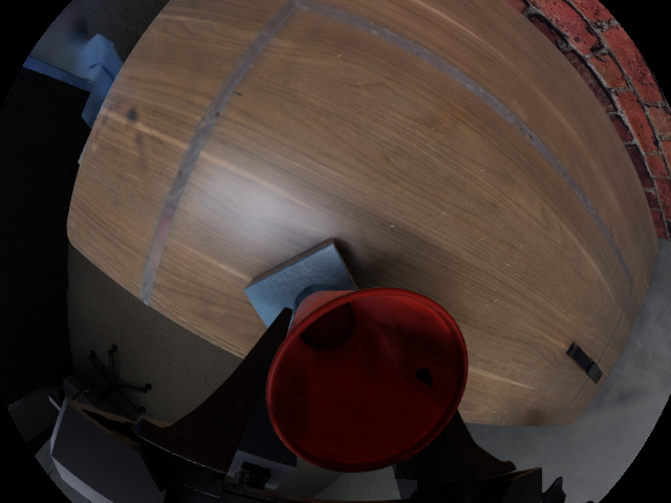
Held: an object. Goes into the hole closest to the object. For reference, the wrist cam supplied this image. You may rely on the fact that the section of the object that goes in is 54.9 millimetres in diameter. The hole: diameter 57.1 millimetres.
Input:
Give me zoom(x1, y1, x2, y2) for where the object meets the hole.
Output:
zoom(140, 113, 530, 503)
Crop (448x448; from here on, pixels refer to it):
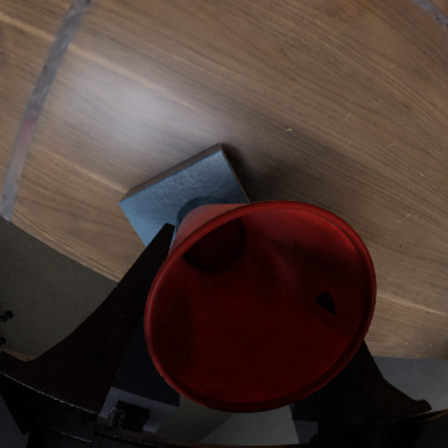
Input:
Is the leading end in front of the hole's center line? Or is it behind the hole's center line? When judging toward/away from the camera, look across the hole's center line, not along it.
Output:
in front
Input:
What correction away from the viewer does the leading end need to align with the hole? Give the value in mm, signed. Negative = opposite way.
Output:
8
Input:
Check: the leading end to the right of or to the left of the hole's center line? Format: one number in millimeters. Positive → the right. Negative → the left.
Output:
3
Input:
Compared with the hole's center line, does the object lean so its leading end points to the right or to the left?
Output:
left
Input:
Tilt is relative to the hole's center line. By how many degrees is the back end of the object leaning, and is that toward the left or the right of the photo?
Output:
7°, toward the right.
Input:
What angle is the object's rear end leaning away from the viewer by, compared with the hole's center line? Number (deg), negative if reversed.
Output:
-15
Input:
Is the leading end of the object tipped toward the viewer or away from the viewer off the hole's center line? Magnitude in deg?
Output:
15° away
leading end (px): [211, 238]
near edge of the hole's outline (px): [207, 195]
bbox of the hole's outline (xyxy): [175, 195, 240, 254]
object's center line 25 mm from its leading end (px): [216, 245]
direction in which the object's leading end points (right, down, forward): [-0.17, 0.07, 0.98]
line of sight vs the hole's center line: 24°
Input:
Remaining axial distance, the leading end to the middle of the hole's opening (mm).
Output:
Hard to tell at this size: roughly 17 to 44 mm. A closer look would help.
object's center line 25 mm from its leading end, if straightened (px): [212, 254]
